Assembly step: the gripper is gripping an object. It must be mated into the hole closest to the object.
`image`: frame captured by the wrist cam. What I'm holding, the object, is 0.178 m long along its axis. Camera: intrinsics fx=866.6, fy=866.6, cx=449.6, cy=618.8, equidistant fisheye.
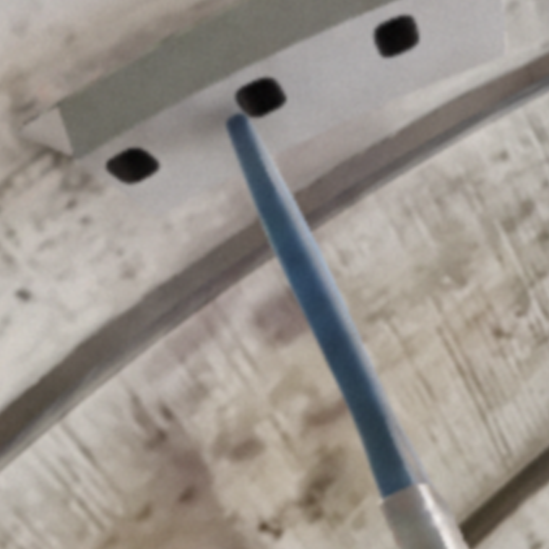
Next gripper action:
Tilt the object's rear end 12 degrees to the far side, pivoting on its leading end. Move the object 7.2 mm right and 1.5 mm to the near side. Then slide it straight in.
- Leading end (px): (234, 116)
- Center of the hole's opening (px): (261, 98)
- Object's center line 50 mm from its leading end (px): (310, 278)
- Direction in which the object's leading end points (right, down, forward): [-0.41, -0.90, 0.11]
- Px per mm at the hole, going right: 4.4
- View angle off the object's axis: 47 degrees
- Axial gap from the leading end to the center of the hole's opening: 0.9 mm
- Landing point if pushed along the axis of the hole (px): (233, 113)
